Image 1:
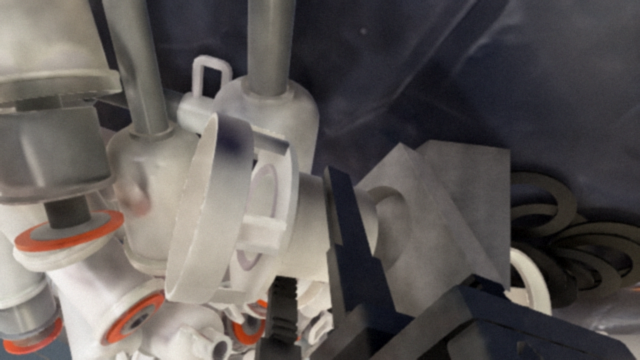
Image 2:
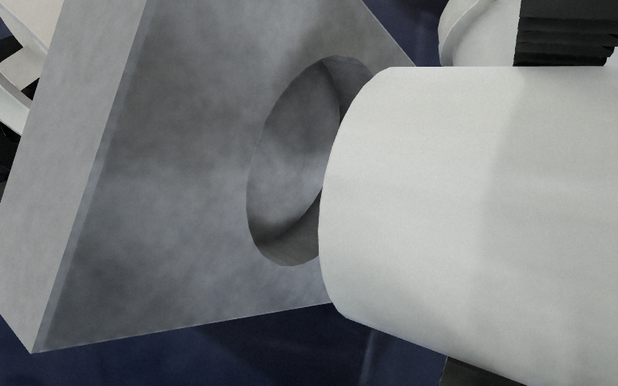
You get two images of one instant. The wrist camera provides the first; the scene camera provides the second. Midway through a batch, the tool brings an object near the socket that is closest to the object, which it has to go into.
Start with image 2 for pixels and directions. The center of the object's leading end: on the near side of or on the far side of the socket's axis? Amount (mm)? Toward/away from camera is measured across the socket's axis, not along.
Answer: Near side, 13.2 mm
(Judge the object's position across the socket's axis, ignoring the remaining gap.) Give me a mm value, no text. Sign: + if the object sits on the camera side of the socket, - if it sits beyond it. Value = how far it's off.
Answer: 13.2
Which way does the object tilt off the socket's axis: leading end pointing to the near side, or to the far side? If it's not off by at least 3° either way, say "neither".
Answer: neither
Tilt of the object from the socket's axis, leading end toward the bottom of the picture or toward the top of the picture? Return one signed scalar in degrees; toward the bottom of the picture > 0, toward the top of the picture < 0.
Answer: 10
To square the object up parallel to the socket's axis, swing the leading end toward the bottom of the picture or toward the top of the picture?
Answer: Up
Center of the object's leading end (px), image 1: [349, 235]
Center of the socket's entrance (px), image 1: [372, 230]
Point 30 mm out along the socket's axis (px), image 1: [334, 215]
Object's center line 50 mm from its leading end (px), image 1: [262, 216]
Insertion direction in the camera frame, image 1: [0.78, 0.35, 0.52]
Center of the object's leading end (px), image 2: [384, 196]
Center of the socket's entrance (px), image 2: [325, 167]
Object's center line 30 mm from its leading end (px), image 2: [547, 225]
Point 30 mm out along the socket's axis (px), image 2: [429, 205]
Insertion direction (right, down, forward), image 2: [-0.77, -0.32, 0.55]
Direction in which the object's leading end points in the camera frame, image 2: [-0.82, -0.16, 0.54]
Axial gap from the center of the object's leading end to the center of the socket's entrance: 24.7 mm
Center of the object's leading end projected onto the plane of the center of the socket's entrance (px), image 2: [296, 162]
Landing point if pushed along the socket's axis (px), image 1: [380, 246]
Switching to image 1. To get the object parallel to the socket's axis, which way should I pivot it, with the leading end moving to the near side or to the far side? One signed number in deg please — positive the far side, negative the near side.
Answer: 7
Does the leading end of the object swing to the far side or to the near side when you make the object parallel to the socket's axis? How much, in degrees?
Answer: Far side, 7°
